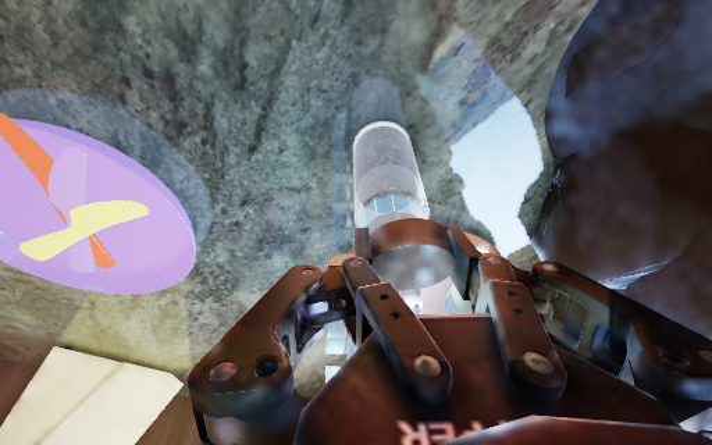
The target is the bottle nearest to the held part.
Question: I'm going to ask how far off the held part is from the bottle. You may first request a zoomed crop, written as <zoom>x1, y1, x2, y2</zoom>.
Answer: <zoom>330, 100, 510, 280</zoom>
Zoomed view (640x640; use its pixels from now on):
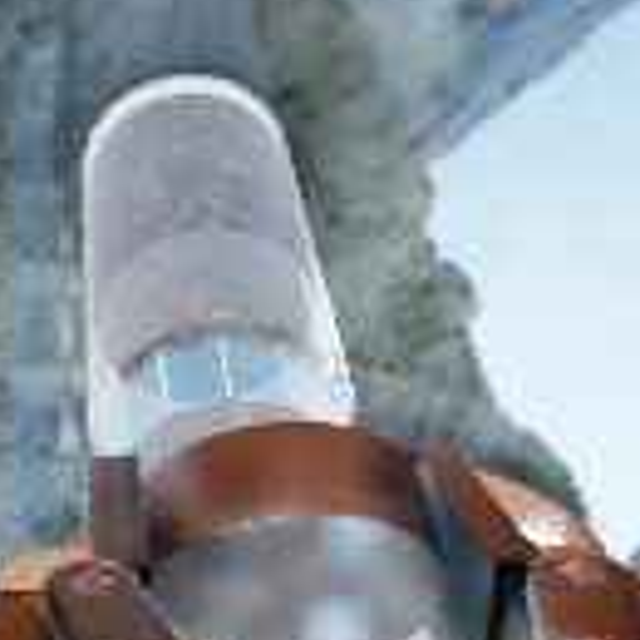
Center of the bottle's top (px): (228,482)
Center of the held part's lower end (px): (274,513)
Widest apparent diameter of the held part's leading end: 302 px
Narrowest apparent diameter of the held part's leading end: 171 px
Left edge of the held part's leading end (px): (127,532)
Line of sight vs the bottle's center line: 47 degrees
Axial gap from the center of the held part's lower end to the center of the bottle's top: 9.2 mm
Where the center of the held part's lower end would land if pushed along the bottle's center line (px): (266,467)

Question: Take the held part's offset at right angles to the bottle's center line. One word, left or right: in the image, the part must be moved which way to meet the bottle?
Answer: left

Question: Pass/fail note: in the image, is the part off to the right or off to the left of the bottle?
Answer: Off to the right

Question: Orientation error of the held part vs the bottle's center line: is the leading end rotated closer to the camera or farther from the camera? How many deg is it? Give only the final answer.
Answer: Closer, 7 degrees

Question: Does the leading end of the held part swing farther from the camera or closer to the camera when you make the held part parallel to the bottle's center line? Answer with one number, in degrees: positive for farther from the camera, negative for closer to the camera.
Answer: 7

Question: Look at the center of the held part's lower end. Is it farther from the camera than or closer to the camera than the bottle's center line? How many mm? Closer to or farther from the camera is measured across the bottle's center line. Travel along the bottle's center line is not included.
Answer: Closer, 2.0 mm

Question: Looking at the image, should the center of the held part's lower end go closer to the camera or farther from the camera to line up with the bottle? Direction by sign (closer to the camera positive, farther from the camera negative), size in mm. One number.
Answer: -2.0
